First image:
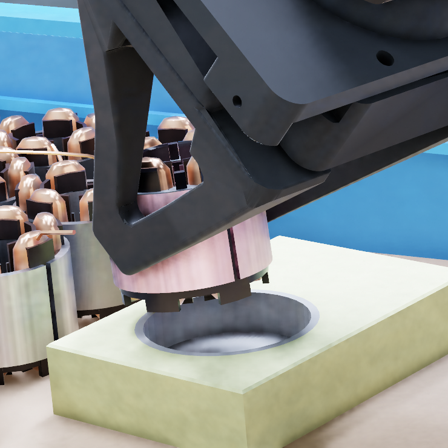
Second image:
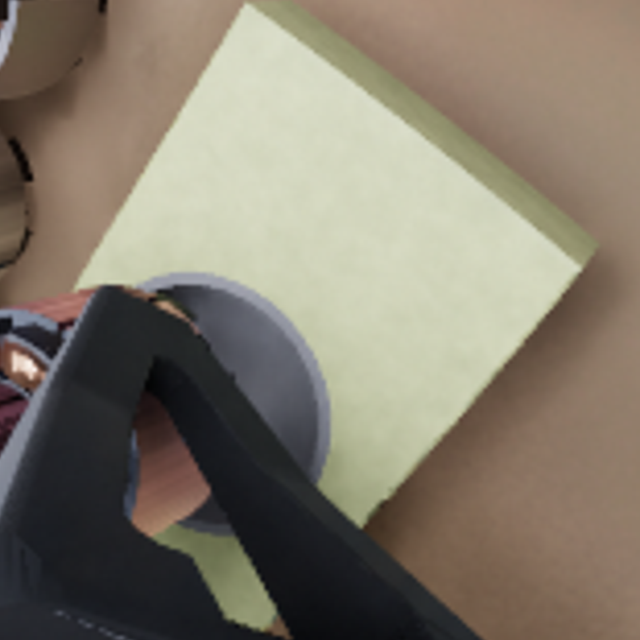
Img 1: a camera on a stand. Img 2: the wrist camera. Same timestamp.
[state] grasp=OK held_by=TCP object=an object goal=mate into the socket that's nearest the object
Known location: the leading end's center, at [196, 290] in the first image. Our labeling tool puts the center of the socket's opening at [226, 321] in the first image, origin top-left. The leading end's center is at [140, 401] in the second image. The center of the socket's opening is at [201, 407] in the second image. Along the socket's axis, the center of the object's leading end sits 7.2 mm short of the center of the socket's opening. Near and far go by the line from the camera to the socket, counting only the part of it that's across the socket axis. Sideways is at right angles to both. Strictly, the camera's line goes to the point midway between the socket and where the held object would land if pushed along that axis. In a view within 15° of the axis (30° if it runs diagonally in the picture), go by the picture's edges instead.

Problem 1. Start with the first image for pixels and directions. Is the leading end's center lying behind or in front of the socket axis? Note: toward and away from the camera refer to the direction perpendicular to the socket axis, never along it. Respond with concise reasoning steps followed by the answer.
The first image: leading end at [196, 290], socket at [226, 321]
The second image: leading end at [140, 401], socket at [201, 407]
Let g be the gap along the axis, d the offset away from the first image's camera, and s the offset to the right in the first image
s ≈ -6.4 mm
In the first image it looks 7.9 mm out along the axis: 0.94 g + 0.35 d = 7.9
In the second image it looks -6.1 mm across the axis (down is positive): -0.85 d + 0.52 s = -6.1
Solving: g = 7.2 mm, d = 3.3 mm
Answer: behind
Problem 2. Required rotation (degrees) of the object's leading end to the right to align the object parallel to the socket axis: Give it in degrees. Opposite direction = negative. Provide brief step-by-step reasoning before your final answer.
Leading end at [196, 290]
30 mm back along its center line: [176, 165]
If it were straight, that would be at [184, 167]
The difference has a component of 7.9 px to the left
At about 4.35 px/mm, that's 7.9 / 4.35 = 1.8 mm
Its back end leans asin(1.8 / 30) = 3° that way, so its leading end points to the right
Answer: -3
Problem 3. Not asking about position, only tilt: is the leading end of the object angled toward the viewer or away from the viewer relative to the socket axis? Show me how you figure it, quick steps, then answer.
If it were straight, the object would be seen about 70° from end-on
It's seen about 75° from end-on
Its back end leans 75 - 70 = 5° away from the viewer, so its leading end points toward the viewer
Answer: toward
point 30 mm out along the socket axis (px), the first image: [216, 199]
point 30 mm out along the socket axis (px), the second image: [100, 476]
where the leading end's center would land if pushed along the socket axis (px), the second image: [163, 387]
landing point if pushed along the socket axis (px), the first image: [199, 319]
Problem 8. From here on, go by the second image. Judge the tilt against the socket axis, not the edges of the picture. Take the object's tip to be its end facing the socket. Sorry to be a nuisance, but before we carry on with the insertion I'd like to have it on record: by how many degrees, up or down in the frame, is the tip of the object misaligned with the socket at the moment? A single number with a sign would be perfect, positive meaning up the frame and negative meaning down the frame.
-6°
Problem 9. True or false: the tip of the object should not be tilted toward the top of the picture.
False
